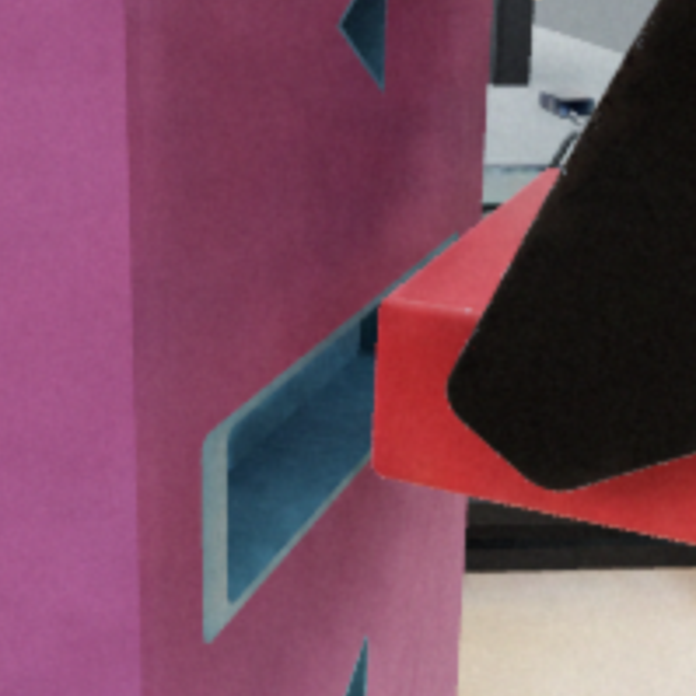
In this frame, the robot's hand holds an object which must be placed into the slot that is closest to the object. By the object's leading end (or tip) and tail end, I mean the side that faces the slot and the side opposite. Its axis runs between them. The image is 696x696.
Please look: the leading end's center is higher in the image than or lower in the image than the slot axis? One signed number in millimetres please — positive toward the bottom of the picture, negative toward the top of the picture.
-11.5
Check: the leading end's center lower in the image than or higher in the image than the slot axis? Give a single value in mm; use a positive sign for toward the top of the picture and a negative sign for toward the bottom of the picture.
+11.5
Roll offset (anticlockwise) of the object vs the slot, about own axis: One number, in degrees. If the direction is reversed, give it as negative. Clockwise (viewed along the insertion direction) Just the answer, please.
-1
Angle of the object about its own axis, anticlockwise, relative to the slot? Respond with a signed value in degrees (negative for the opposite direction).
-1
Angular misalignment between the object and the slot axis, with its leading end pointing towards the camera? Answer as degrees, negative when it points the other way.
+1
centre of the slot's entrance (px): [361, 390]
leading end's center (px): [473, 290]
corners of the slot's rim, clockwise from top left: [226, 431], [449, 245], [444, 366], [227, 610]
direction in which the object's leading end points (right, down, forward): [-0.90, -0.12, 0.41]
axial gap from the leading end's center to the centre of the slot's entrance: 9.8 mm
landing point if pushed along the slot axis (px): [378, 278]
